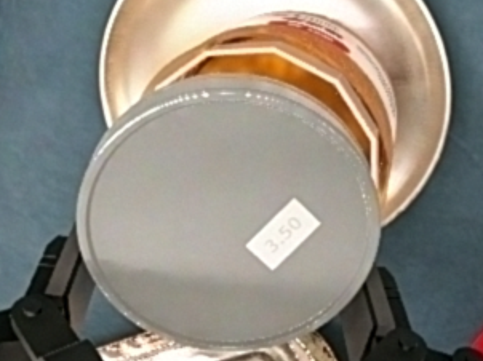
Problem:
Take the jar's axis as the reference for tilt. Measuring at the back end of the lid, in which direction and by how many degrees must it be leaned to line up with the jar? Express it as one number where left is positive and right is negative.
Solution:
+15°

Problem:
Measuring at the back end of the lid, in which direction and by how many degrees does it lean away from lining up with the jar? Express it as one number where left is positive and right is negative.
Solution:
-15°

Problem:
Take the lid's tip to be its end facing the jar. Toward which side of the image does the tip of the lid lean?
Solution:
Left

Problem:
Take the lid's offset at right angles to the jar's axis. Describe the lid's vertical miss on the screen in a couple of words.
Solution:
Too far down

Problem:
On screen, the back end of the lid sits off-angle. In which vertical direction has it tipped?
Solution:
Down

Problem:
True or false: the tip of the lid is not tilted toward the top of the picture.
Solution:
False

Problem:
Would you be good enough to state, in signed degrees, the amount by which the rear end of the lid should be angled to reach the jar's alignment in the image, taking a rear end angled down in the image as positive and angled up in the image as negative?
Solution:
-2°

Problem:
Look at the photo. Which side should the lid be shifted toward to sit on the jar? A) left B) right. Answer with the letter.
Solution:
B

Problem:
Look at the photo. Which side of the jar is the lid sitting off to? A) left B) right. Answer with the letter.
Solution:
A
